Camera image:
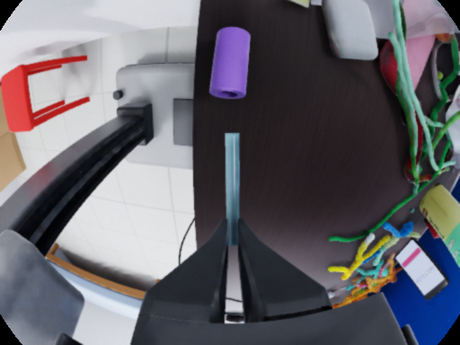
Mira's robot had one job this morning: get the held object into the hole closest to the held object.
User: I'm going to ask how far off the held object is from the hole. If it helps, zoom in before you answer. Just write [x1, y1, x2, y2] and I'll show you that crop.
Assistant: [150, 50, 290, 190]
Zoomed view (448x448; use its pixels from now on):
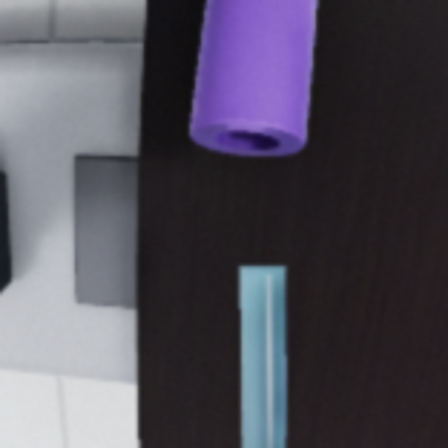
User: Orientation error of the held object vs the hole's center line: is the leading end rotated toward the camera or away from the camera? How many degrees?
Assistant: Toward, 3.6 deg
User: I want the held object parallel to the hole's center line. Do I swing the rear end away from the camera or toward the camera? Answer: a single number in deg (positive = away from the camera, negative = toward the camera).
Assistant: -3.6
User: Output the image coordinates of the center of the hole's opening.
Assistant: (247, 141)
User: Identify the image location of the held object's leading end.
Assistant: (262, 266)
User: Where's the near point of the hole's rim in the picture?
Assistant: (247, 131)
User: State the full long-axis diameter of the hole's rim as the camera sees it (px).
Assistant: 67 px
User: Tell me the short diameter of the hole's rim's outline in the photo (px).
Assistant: 19 px
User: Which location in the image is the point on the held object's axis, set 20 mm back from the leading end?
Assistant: (263, 382)
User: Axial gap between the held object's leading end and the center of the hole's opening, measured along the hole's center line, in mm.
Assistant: 21.9 mm
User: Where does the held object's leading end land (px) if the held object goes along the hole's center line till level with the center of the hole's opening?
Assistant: (274, 143)
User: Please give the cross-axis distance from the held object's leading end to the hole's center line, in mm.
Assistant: 4.7 mm
